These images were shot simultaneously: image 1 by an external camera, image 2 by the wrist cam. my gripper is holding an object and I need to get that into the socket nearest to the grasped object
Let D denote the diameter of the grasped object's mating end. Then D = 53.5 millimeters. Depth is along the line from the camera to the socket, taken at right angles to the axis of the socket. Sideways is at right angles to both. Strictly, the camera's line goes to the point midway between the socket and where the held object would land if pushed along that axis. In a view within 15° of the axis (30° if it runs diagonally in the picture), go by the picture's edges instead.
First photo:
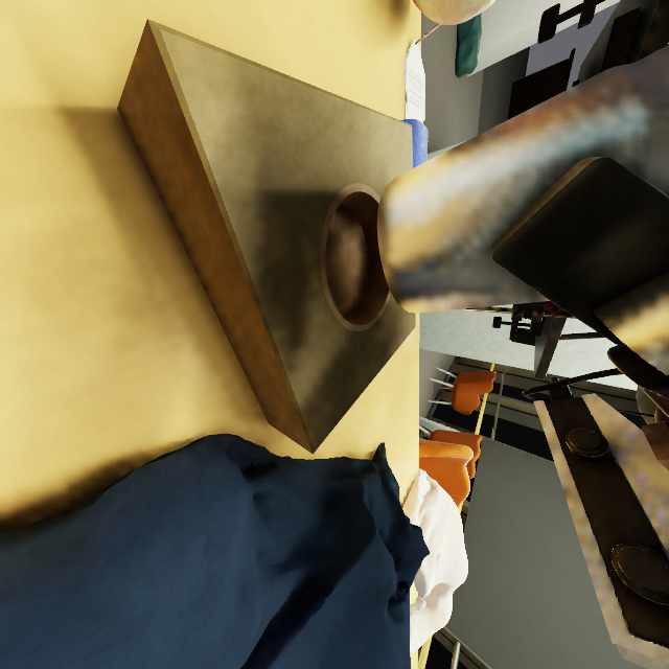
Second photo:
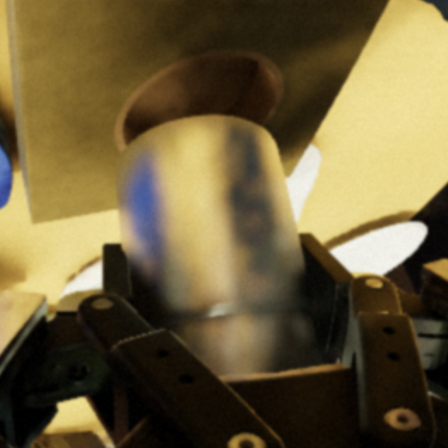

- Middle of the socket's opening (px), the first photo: (366, 264)
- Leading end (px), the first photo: (398, 253)
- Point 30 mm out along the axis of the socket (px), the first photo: (437, 260)
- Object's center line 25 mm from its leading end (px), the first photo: (465, 235)
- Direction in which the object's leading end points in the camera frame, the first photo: [-0.82, 0.06, 0.58]
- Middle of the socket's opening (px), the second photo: (201, 115)
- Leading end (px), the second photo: (194, 150)
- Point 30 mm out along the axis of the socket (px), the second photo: (234, 187)
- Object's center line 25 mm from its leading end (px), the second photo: (206, 221)
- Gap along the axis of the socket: 12.2 mm
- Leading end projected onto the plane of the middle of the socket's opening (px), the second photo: (182, 122)
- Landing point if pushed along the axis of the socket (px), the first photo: (373, 255)
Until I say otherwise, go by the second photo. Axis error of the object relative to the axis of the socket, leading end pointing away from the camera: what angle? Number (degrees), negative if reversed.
-5
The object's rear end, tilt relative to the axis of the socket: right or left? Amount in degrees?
12° left
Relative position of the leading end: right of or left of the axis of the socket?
Left
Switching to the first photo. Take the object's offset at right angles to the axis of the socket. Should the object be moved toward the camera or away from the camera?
toward the camera
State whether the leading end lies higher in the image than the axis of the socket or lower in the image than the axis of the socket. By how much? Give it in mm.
3.5 mm higher
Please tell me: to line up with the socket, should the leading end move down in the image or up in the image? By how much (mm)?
3.5 mm down
